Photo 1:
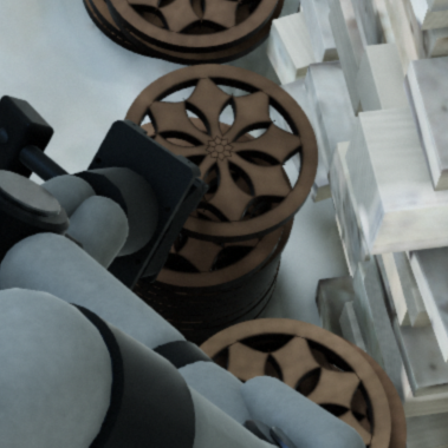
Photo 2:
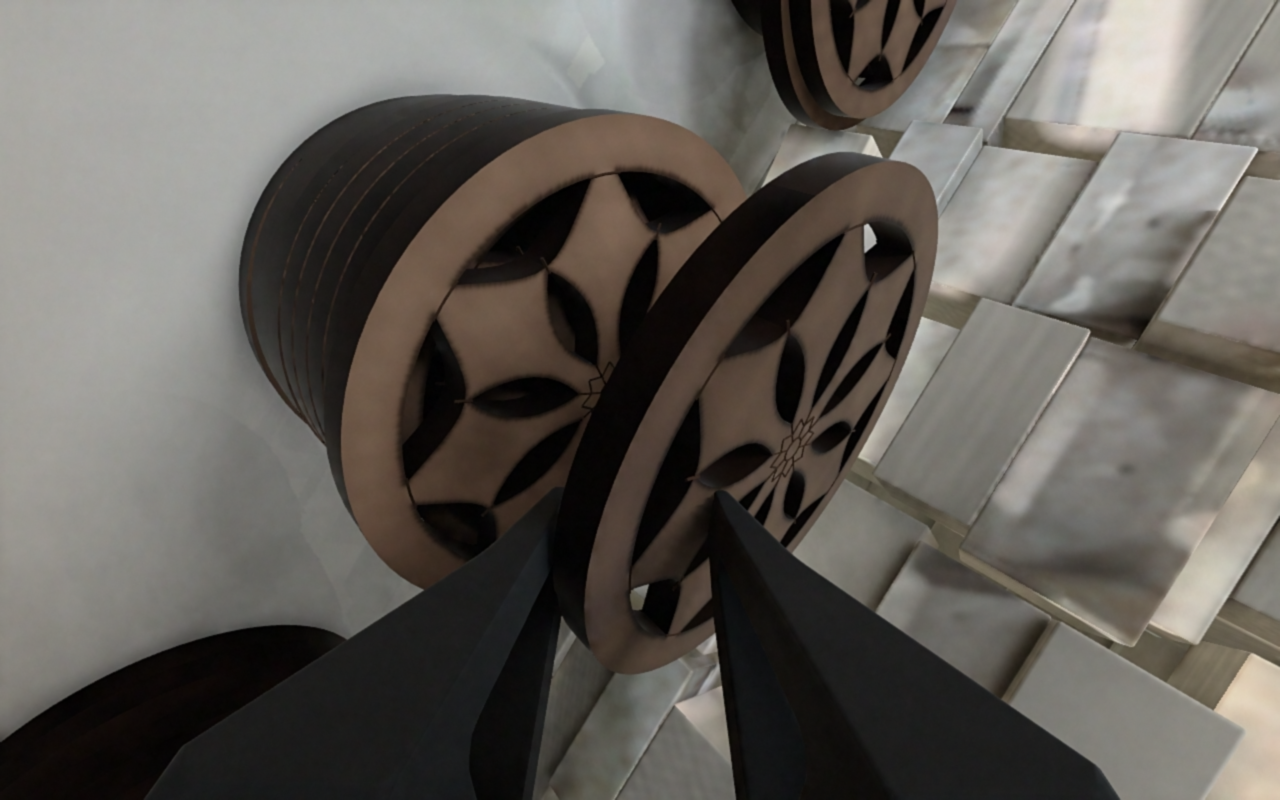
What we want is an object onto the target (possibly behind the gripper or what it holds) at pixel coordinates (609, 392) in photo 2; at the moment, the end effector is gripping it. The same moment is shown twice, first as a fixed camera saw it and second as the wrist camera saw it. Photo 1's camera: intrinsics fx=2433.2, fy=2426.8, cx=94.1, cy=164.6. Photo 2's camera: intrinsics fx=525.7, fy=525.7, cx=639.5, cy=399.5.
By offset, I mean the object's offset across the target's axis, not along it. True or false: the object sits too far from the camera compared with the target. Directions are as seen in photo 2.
True
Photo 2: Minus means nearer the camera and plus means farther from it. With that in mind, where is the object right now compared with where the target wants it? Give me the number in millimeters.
+18.8 mm
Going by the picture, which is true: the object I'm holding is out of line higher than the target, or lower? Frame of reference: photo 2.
higher
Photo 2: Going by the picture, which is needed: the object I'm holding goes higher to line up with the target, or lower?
lower
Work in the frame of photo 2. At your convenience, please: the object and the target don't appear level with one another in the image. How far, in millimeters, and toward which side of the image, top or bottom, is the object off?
Toward the top, 12.3 mm
